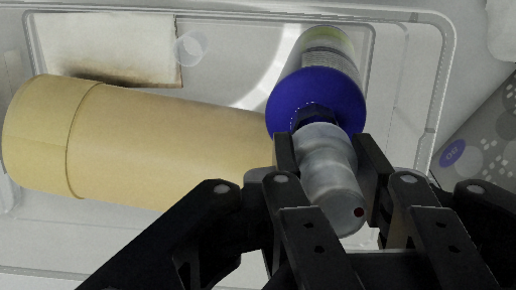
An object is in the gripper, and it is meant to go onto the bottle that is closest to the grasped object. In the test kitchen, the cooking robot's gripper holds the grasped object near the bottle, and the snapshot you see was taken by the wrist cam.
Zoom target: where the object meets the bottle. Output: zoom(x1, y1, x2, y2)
zoom(230, 90, 380, 240)
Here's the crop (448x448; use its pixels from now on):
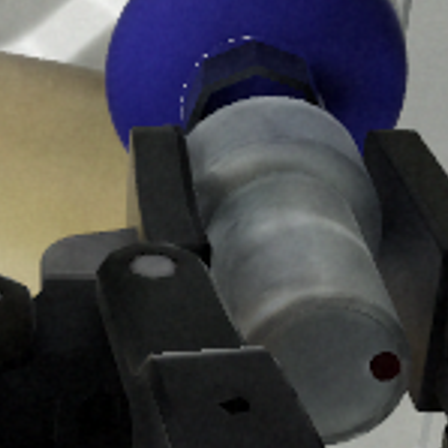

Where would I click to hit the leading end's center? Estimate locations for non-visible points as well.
x=264, y=188

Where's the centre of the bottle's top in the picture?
x=256, y=134

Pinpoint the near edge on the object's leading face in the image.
x=254, y=96

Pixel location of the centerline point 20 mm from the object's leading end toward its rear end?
x=291, y=253

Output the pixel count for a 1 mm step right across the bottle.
6.5

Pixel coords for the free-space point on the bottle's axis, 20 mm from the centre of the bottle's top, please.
x=262, y=190

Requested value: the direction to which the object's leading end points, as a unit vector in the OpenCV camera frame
[-0.04, -0.39, 0.92]

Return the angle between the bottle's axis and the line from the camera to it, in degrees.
23.1

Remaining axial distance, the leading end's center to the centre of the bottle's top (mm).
19.4 mm

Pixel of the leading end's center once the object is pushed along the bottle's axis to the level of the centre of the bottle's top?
x=258, y=134

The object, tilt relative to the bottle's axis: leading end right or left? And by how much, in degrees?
7.2° left

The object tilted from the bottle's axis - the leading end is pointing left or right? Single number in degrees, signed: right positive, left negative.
-7.2
